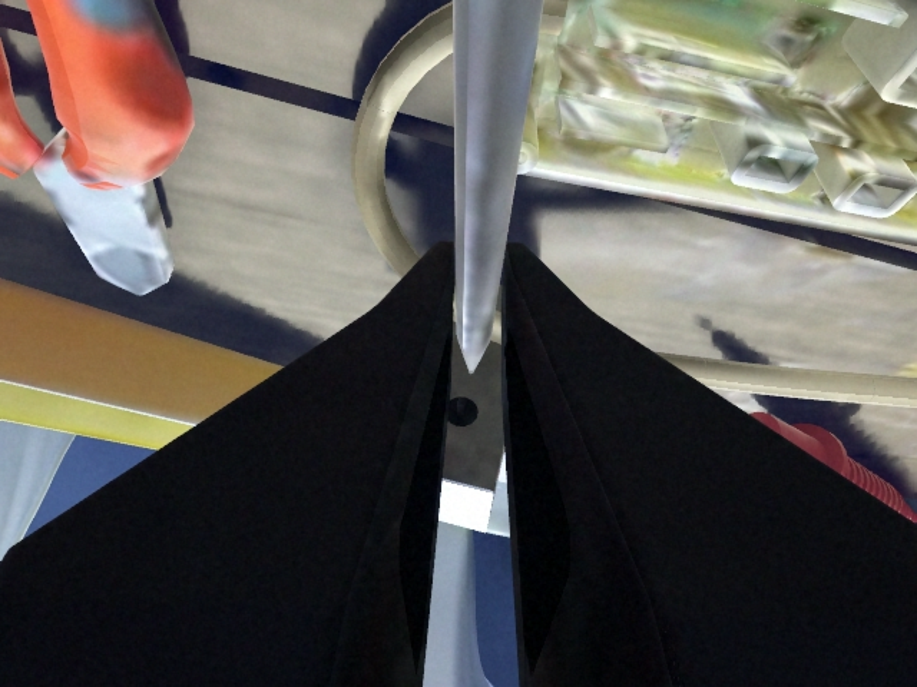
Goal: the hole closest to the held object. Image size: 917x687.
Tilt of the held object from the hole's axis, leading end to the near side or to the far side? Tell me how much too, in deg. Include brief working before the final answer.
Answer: If it were straight, the held object would be seen about 33° from end-on
It's seen about 23° from end-on
Its tail end leans 33 - 23 = 10° to the near side, so its leading end points to the far side
Answer: Far side, 10°
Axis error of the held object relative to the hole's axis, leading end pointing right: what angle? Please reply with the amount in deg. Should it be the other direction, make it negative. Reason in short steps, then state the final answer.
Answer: Leading end at [471, 371]
50 mm back along its center line: [480, 247]
If it were straight, that would be at [482, 209]
The difference has a component of 0.6 px left
At about 6.17 px/mm, that's 0.6 / 6.17 = 0.1 mm
Its tail end leans asin(0.1 / 50) = 0° that way
Answer: 0
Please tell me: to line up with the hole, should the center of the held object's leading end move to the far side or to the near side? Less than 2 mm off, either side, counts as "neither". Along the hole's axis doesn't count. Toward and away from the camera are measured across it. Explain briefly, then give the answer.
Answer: Leading end at [471, 371], hole at [461, 411]
Gap along the axis ≈ 14.7 mm
Pushed straight in, it lands at [469, 402]
Its miss has a component of 9.5 px to the far side
Scale that way ≈ 3.39 px/mm
Offset = 9.5 / 3.39 = 2.8 mm
Answer: Near side
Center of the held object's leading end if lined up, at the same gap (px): [462, 381]
